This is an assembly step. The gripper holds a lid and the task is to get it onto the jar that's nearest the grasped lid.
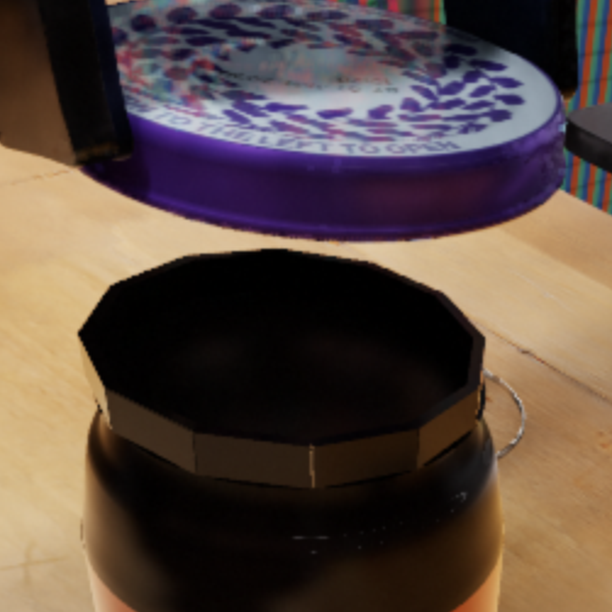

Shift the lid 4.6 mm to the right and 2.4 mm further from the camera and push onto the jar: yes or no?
No. That move goes the wrong way. Move the lid 4.6 mm to the left and 2.4 mm further from the camera. Then push it straight on.
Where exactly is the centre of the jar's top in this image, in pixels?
(293, 335)
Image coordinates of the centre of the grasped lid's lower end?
(321, 138)
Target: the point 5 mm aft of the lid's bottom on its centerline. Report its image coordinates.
(320, 99)
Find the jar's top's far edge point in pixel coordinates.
(293, 248)
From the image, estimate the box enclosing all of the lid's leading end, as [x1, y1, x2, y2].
[49, 58, 563, 244]
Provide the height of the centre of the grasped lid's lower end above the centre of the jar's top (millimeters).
31.2
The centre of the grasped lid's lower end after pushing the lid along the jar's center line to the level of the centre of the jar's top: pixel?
(324, 344)
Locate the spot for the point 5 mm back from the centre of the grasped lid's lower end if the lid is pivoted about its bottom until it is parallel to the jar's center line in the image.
(321, 100)
